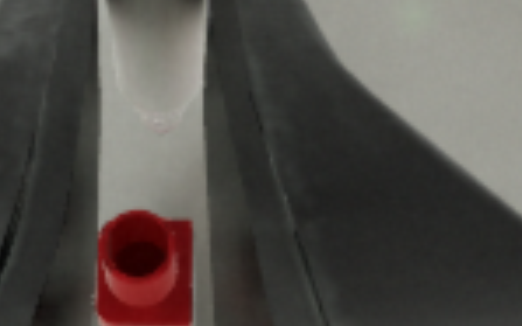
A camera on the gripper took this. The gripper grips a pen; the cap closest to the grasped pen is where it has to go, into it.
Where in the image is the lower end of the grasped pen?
(162, 124)
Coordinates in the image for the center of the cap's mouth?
(137, 245)
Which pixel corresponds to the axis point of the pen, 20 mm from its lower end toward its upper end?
(158, 57)
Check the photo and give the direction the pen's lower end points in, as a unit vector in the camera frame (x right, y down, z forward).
[0.04, 0.53, 0.85]
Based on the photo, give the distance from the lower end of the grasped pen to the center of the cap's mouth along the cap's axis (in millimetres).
16
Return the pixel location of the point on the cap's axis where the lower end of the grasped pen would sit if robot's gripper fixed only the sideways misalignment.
(131, 202)
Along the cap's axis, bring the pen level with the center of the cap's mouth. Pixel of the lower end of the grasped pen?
(165, 171)
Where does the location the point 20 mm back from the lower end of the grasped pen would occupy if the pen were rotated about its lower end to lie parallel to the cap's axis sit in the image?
(156, 53)
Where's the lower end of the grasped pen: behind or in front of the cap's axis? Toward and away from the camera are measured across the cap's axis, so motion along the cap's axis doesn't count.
behind
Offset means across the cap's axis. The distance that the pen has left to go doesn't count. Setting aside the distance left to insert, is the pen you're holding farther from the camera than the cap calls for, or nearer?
Farther
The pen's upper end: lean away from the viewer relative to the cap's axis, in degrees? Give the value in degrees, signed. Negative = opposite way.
-1
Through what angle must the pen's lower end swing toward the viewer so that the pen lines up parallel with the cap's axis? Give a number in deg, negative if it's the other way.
1
